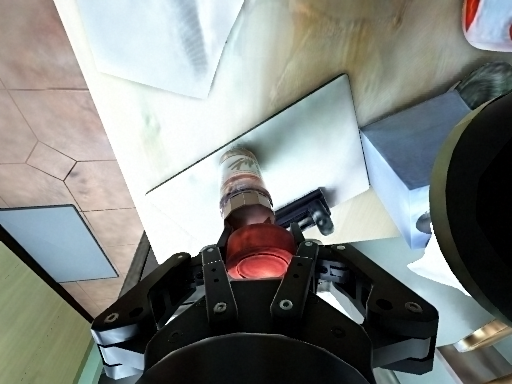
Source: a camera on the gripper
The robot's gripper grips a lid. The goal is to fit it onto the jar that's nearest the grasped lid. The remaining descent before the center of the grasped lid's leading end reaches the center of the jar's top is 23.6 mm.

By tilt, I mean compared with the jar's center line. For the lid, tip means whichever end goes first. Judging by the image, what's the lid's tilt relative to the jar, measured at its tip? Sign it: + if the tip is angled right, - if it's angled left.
10°

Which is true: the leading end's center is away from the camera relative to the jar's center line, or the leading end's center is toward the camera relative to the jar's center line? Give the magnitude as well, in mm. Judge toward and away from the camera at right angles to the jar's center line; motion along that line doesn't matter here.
Away, 3 mm

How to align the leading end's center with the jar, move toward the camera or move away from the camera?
Toward

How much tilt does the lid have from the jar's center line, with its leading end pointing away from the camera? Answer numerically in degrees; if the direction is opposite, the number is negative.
-2
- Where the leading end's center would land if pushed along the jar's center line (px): [256, 225]
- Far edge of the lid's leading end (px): [265, 263]
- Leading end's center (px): [261, 245]
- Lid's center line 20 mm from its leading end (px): [262, 268]
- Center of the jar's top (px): [250, 224]
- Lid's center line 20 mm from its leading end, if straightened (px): [266, 267]
